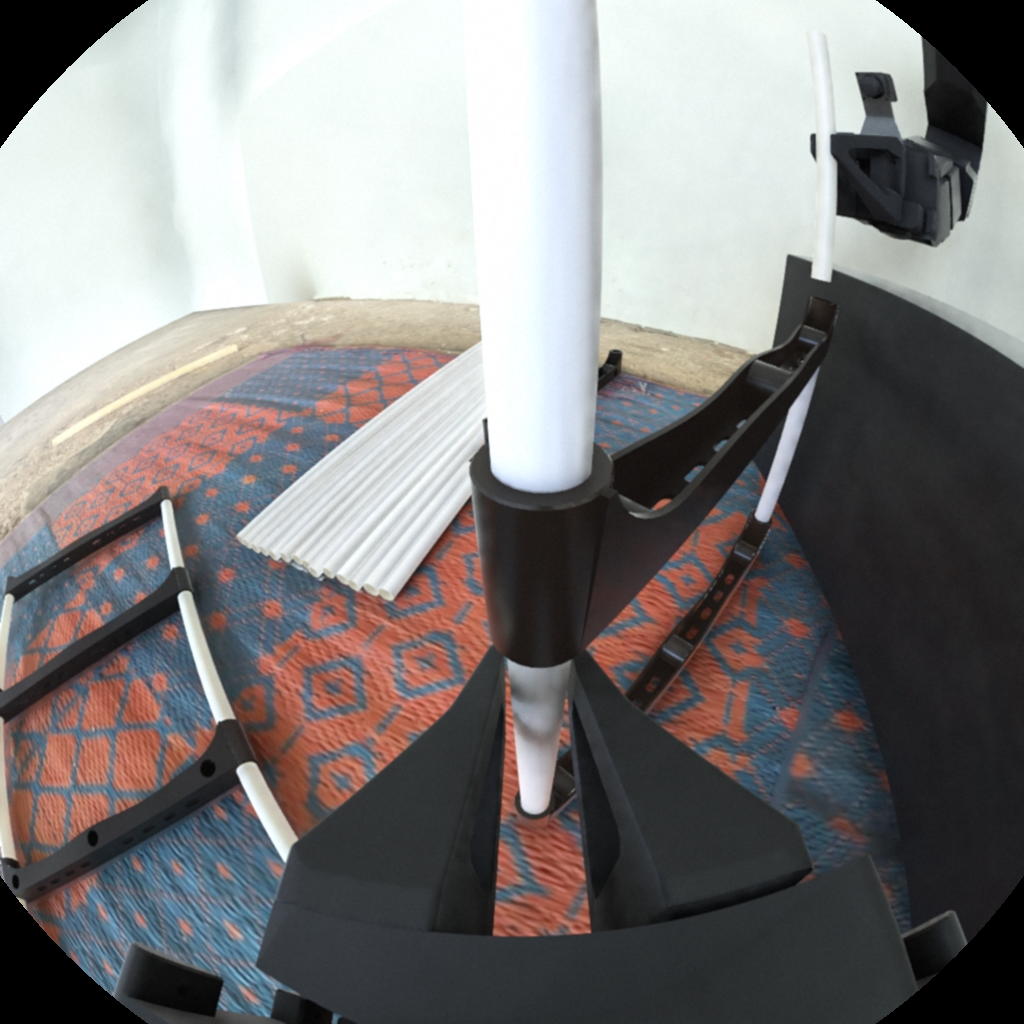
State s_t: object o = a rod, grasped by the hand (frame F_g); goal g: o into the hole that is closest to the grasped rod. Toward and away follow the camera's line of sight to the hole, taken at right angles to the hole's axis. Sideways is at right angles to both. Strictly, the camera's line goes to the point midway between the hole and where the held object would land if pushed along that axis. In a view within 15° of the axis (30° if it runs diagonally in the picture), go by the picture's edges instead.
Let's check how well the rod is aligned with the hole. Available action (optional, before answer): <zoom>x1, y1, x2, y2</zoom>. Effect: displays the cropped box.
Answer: <zoom>750, 210, 870, 330</zoom>
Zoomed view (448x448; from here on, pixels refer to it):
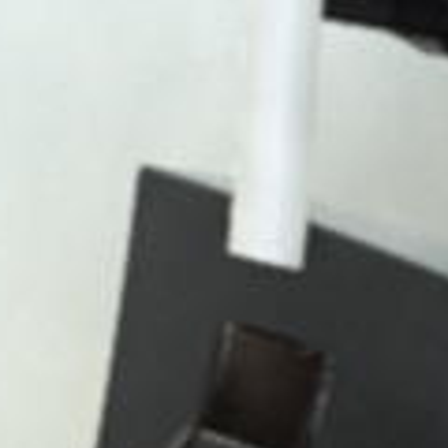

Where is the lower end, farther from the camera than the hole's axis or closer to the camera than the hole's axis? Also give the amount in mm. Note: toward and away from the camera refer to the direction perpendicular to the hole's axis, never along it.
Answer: Can't tell exactly from this view: probably between 20.0 mm closer and 6.0 mm farther. A closer look or another angle would help.

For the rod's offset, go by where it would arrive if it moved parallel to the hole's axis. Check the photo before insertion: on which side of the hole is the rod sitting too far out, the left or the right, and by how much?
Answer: The left, 4.6 mm

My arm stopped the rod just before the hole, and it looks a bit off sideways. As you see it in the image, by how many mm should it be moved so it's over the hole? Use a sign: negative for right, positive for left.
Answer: -4.6 mm

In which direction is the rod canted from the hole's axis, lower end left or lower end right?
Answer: Right

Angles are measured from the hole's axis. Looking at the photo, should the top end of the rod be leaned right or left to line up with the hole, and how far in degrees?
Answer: Right, 3°
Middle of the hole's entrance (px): (277, 339)
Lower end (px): (265, 259)
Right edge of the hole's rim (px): (312, 350)
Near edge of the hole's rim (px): (276, 343)
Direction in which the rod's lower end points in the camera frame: [0.07, 0.80, 0.59]
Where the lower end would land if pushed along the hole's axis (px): (252, 334)
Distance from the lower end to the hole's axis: 6.2 mm
